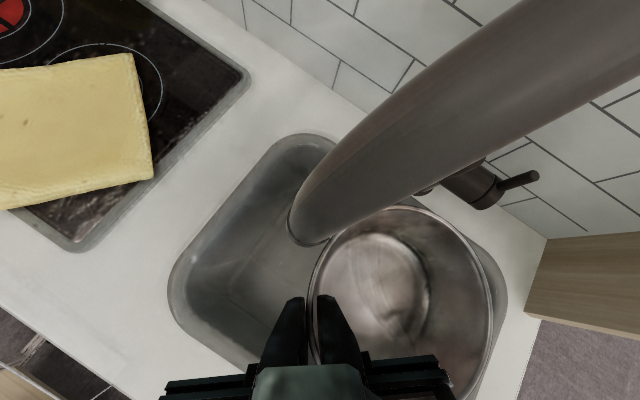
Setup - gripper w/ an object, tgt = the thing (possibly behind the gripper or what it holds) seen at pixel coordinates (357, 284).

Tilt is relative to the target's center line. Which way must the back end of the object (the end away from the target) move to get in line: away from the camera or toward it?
Toward it
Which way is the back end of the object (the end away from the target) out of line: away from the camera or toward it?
Away from the camera
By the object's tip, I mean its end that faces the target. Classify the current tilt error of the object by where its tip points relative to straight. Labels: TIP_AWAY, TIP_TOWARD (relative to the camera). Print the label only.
TIP_TOWARD
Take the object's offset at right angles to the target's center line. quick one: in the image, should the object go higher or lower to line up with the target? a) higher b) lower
a
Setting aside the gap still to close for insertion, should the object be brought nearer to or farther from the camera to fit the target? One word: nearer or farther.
nearer
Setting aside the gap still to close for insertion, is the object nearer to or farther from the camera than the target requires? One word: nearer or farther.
farther
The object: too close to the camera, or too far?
Too far
